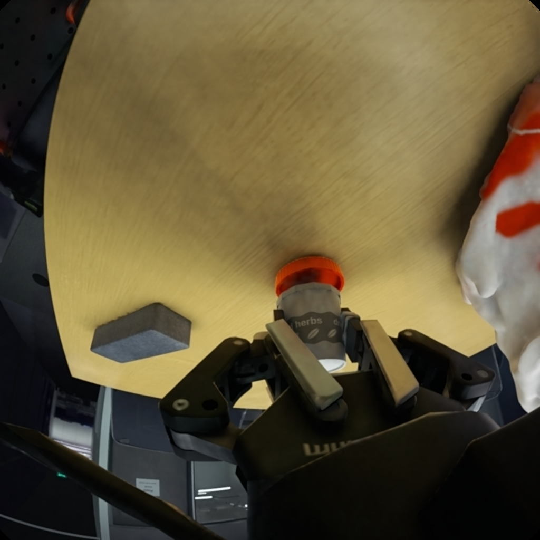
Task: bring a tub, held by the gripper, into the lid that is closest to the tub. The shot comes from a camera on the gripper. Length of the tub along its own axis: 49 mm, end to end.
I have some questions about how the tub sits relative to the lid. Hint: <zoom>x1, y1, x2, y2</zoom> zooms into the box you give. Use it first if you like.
<zoom>230, 220, 400, 390</zoom>
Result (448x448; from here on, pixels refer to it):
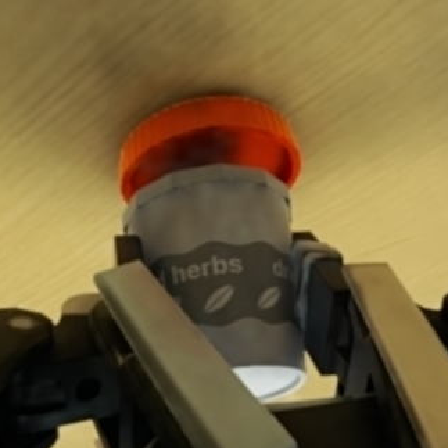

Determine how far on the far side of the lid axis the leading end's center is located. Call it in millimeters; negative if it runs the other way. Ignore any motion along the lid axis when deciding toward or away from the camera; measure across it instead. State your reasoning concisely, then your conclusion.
Leading end at (207, 212), lid at (212, 181)
Gap along the axis ≈ 11.3 mm
Pushed straight in, it lands at (201, 177)
Its miss has a component of 5.8 px closer to the camera
Scale that way ≈ 1.94 px/mm
Offset = 5.8 / 1.94 = 3.0 mm
Answer: -3.0

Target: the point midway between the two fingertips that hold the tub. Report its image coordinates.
(211, 267)

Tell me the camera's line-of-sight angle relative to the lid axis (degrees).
58 deg

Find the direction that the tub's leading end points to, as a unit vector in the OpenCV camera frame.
[-0.04, -0.79, 0.61]

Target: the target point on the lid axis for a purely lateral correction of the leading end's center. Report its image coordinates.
(218, 216)
